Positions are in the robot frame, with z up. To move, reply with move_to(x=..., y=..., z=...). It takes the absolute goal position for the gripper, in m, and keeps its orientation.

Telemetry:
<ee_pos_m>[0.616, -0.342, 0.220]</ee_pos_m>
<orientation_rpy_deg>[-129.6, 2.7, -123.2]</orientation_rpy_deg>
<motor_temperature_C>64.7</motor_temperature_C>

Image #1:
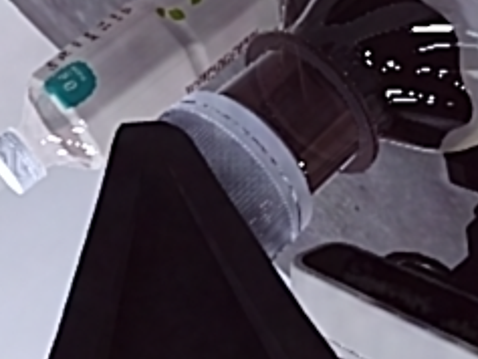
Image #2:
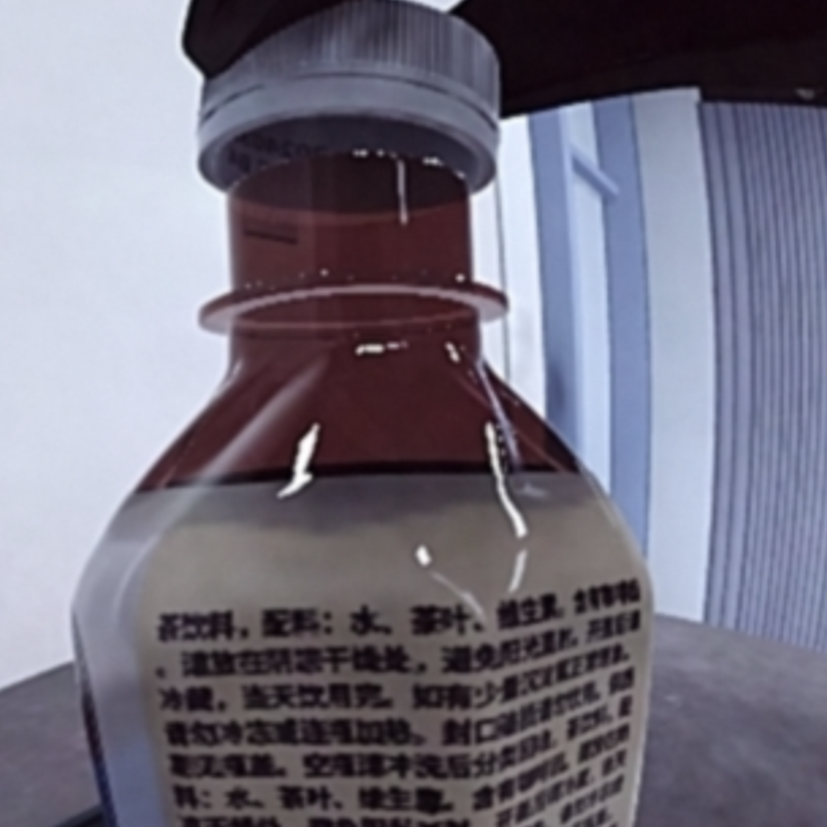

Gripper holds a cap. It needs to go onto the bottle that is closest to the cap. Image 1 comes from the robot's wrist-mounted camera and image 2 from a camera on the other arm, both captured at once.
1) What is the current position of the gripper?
[0.616, -0.342, 0.220]
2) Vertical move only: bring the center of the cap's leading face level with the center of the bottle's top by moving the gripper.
move_to(x=0.616, y=-0.342, z=0.217)
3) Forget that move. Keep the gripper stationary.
move_to(x=0.616, y=-0.342, z=0.220)
